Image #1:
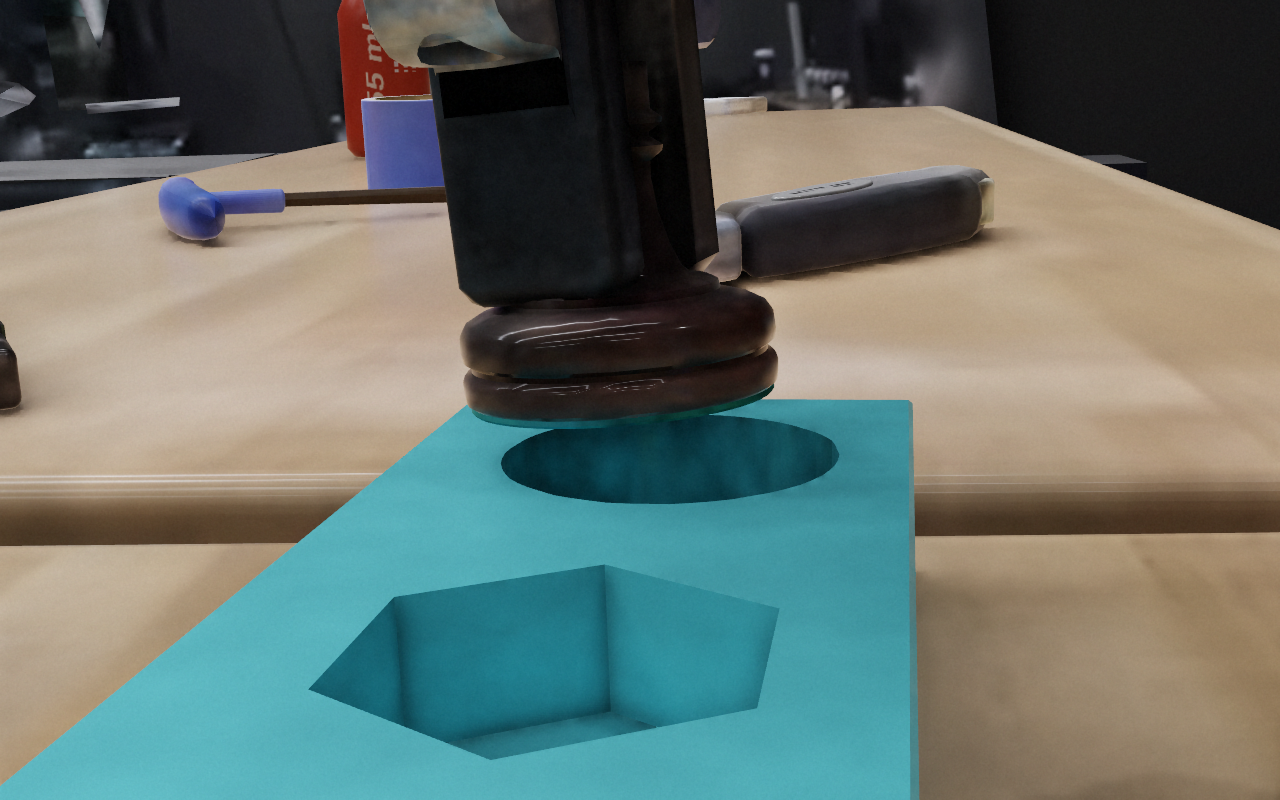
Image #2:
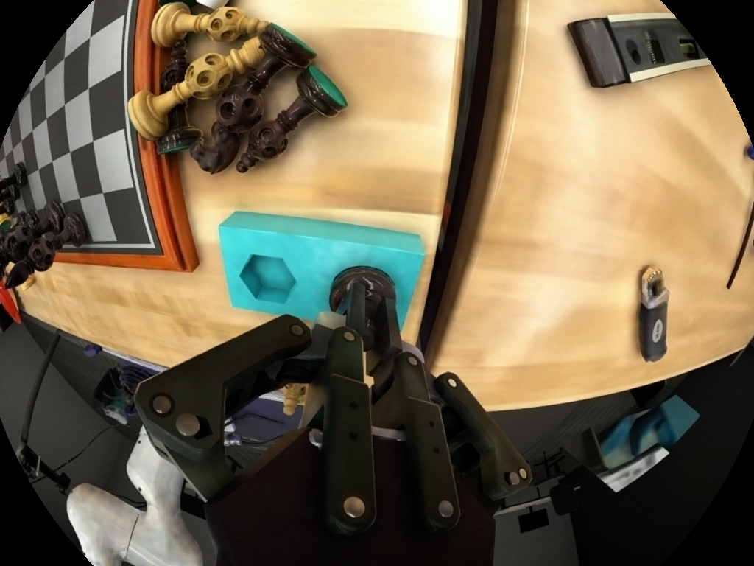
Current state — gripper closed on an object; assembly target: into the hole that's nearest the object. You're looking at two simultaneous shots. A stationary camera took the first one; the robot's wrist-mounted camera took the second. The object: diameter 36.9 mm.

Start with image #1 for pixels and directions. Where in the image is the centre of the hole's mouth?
(668, 454)

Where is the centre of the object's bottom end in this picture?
(623, 398)

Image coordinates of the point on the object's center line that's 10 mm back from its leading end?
(615, 314)

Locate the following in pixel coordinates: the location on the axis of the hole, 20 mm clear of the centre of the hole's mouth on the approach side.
(663, 286)

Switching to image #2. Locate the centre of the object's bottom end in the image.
(363, 294)

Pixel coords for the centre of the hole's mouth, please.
(363, 294)

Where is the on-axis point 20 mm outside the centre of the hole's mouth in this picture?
(360, 317)

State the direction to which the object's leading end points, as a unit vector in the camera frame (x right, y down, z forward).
[-0.03, -0.54, 0.84]

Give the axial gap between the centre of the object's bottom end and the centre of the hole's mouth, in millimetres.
7 mm

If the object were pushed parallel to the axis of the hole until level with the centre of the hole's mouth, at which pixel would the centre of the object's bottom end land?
(363, 287)

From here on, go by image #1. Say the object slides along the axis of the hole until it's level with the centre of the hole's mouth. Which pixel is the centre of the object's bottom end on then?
(625, 454)

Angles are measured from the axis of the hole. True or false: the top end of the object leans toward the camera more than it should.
False

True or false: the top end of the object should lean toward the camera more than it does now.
True

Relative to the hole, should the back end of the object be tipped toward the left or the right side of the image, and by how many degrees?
Toward the right side, 3 degrees

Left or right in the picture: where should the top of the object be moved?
Right
